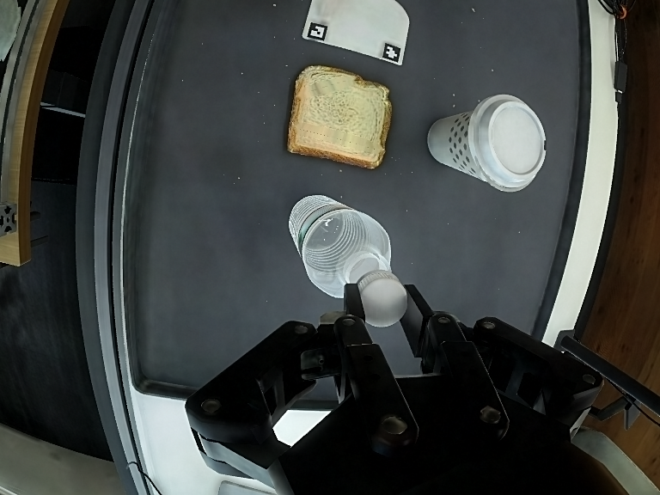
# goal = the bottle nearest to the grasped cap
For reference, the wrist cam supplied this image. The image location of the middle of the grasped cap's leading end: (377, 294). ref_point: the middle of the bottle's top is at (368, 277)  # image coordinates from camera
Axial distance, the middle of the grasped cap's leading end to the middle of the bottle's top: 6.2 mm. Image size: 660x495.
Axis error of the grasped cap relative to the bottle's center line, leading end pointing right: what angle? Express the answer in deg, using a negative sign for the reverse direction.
8
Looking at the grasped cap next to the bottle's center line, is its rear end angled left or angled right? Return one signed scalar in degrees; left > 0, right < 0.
8
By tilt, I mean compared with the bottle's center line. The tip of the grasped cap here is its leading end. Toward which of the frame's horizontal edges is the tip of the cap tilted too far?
Toward the bottom edge
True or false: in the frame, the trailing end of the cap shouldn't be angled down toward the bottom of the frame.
False
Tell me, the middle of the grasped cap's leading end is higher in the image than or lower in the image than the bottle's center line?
Lower
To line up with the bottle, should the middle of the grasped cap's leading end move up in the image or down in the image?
Up
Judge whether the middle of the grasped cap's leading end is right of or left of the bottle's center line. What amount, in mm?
3.5 mm right
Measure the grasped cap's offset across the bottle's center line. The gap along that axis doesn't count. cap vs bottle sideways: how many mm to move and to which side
3.5 mm, left
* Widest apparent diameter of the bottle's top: 41 px
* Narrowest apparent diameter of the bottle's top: 36 px
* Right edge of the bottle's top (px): (387, 275)
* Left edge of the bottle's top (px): (348, 278)
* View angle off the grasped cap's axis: 19°
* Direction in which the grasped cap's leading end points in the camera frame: [-0.04, -0.14, 0.99]
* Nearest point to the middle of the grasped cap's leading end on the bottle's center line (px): (372, 280)
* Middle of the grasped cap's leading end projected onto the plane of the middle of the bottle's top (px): (374, 290)
